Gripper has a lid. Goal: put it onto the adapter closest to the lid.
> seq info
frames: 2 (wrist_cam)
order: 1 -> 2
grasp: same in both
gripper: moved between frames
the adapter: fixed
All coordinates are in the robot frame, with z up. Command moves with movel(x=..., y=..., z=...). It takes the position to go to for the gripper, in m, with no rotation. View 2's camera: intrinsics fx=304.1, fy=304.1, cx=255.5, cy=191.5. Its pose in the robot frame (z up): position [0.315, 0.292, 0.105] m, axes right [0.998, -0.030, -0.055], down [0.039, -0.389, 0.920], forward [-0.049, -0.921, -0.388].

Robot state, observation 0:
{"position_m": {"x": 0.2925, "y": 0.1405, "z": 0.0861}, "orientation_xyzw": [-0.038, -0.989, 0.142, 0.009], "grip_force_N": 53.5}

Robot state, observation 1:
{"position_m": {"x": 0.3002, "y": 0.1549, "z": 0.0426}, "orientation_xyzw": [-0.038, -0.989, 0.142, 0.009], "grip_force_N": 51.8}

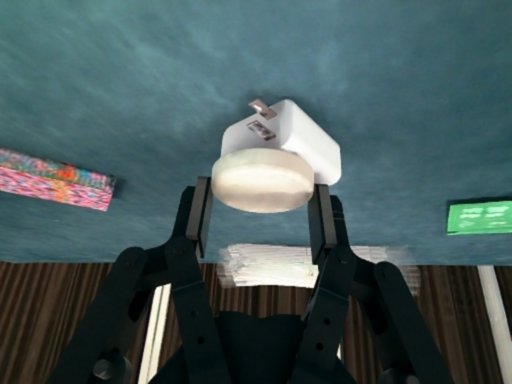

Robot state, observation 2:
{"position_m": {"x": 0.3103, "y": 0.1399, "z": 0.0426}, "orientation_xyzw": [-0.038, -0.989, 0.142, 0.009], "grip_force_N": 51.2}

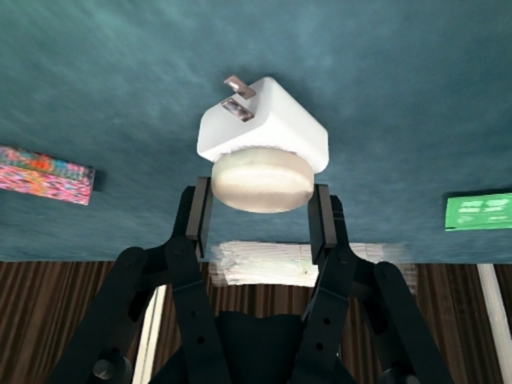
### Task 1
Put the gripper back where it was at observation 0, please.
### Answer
movel(x=0.2925, y=0.1405, z=0.0861)
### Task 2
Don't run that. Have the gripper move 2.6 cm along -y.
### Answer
movel(x=0.3103, y=0.1139, z=0.0426)
